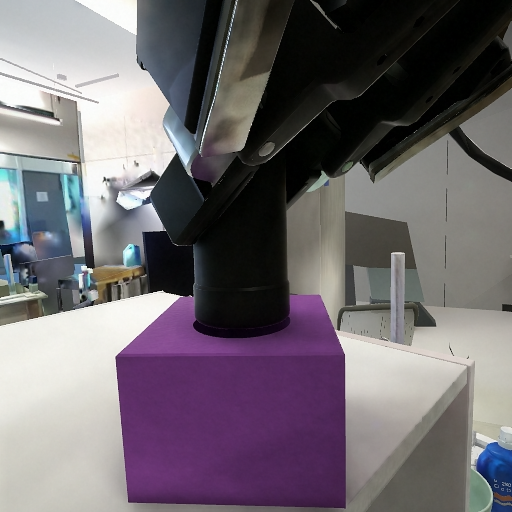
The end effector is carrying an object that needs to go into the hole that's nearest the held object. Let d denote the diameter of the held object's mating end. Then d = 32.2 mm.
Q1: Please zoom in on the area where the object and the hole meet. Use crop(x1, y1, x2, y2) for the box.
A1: crop(110, 160, 350, 400)
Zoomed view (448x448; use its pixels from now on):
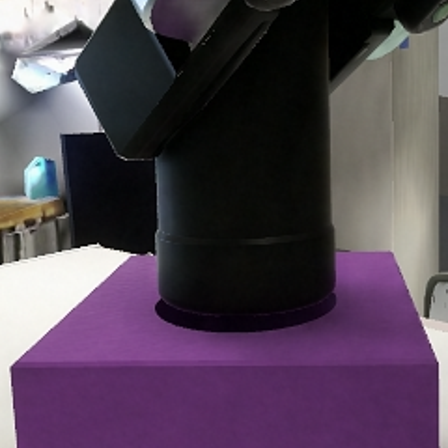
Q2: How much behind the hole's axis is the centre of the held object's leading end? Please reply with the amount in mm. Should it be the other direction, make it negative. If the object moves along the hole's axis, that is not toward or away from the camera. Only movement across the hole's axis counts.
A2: -0.2
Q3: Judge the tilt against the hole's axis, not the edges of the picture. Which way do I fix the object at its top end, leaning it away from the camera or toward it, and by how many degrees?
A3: Toward the camera, 3°
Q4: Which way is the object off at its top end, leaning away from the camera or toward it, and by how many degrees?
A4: Away from the camera, 3°
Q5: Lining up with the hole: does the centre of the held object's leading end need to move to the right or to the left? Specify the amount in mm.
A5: left, 0.2 mm
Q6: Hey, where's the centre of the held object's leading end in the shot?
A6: (247, 295)
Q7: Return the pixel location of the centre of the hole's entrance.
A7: (246, 300)
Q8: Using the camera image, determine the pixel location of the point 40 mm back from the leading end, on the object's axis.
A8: (240, 71)
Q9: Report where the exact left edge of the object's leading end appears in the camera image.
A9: (159, 298)
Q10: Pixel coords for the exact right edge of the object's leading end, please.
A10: (334, 292)
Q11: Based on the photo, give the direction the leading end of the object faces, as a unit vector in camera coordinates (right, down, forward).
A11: [0.03, 1.00, 0.08]
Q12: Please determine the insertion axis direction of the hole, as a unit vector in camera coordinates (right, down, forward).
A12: [0.04, 0.99, 0.14]
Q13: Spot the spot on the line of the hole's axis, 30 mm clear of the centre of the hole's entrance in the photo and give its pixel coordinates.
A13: (239, 135)
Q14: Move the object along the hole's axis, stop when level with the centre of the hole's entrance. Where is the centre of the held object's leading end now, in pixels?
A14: (247, 301)
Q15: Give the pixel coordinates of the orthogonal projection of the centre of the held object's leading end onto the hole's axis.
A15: (246, 295)
